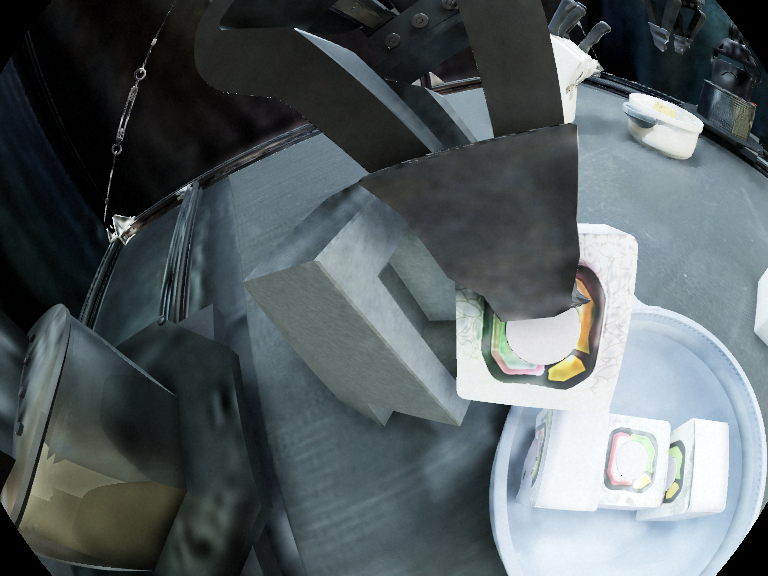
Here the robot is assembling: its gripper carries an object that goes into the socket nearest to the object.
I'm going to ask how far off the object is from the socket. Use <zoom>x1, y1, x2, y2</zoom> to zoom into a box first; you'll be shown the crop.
<zoom>300, 70, 660, 430</zoom>
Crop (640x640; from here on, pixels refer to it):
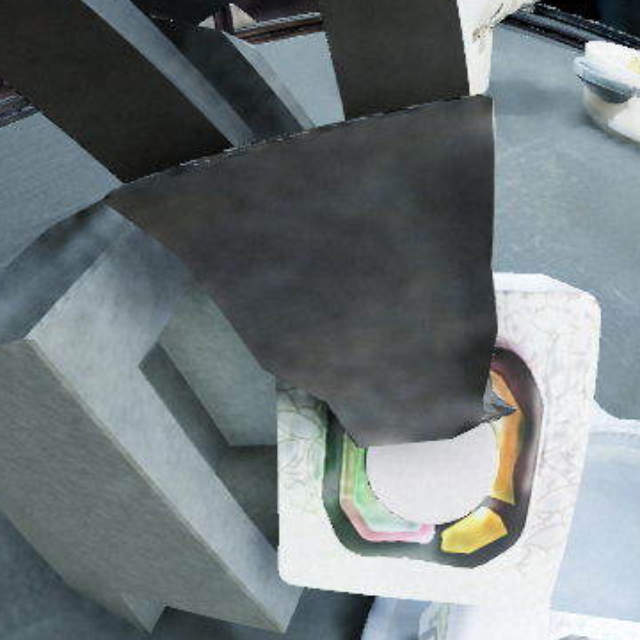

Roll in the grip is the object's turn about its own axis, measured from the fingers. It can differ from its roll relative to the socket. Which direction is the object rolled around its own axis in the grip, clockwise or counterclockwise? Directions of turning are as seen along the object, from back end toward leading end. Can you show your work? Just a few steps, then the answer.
Across its leading end, its midline runs from [291, 281] to [297, 540]
Square in the fingers, that would run from [288, 284] to [300, 533]
So it's rolled about 6° clockwise
Answer: clockwise

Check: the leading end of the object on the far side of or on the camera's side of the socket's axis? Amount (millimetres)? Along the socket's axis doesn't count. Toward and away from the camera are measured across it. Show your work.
Leading end at [297, 422], socket at [255, 413]
Gap along the axis ≈ 6.4 mm
Pushed straight in, it lands at [259, 424]
Its miss has a component of 3.3 px away from the camera
Scale that way ≈ 3.82 px/mm
Offset = 3.3 / 3.82 = 0.9 mm
Answer: far side, 0.9 mm

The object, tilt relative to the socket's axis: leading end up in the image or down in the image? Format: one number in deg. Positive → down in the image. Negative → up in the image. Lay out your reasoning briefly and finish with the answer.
Leading end at [297, 422]
30 mm back along its center line: [514, 432]
If it were straight, that would be at [516, 408]
The difference has a component of 26.5 px down in the image
At about 8.26 px/mm, that's 26.5 / 8.26 = 3.2 mm
Its back end leans asin(3.2 / 30) = 6° that way, so its leading end points up in the image
Answer: -6

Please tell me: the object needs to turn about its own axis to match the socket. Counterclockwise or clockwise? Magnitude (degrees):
counterclockwise, 28 deg

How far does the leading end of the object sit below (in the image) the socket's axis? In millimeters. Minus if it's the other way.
+1.5

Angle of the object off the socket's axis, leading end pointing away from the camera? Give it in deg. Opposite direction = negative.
-17

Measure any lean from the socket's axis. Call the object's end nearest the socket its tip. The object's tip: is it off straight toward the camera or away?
Toward, by 17°.

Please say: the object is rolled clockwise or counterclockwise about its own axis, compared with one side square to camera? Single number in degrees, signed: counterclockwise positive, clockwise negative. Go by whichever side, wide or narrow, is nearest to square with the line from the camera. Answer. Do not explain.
+20
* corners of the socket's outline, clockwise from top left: [220, 249], [328, 441], [281, 561], [135, 368]
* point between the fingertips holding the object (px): [448, 397]
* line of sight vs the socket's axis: 56 deg
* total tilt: 18 deg
